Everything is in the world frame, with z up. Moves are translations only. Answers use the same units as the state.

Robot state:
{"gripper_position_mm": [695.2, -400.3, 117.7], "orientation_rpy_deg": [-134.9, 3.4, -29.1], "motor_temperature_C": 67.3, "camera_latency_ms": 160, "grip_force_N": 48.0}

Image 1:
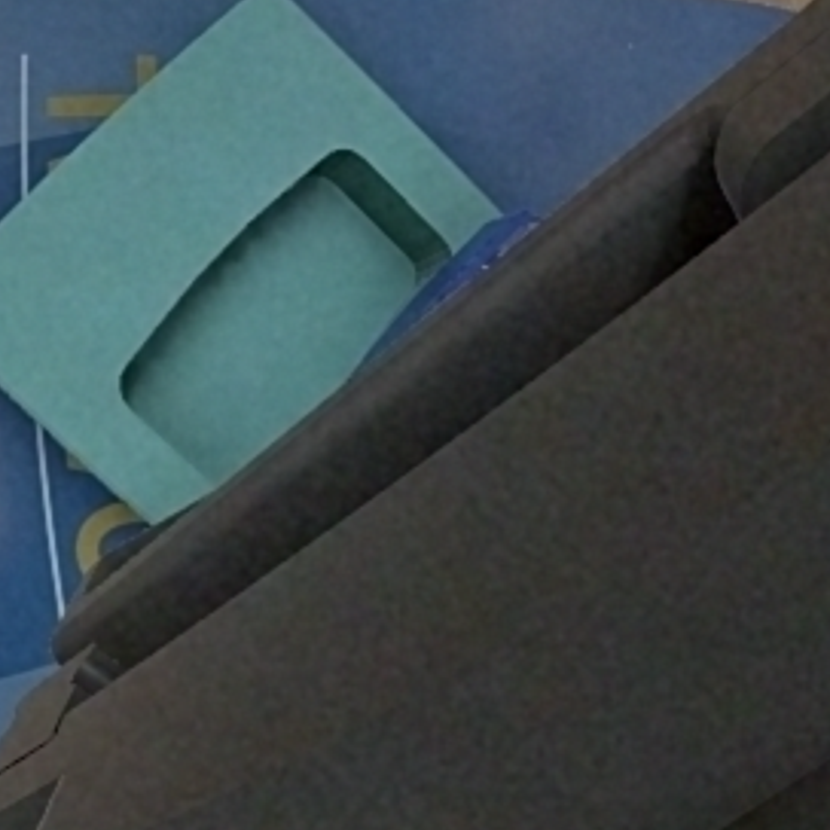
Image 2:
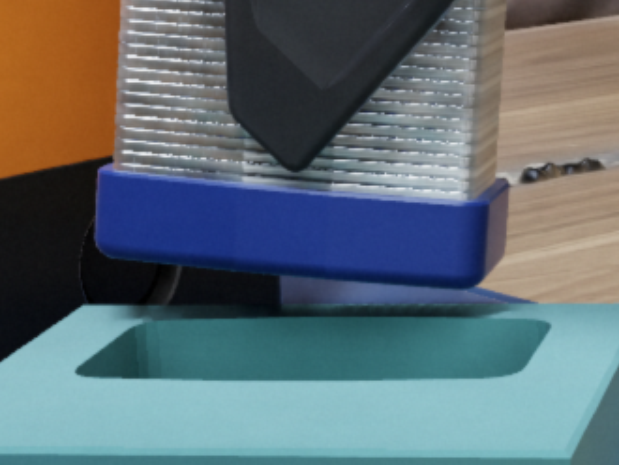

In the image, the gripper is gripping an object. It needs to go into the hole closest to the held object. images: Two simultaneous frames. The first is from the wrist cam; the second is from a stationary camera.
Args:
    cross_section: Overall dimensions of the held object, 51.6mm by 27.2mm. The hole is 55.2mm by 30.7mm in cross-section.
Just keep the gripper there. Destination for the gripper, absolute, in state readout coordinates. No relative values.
[695.2, -400.3, 117.7]
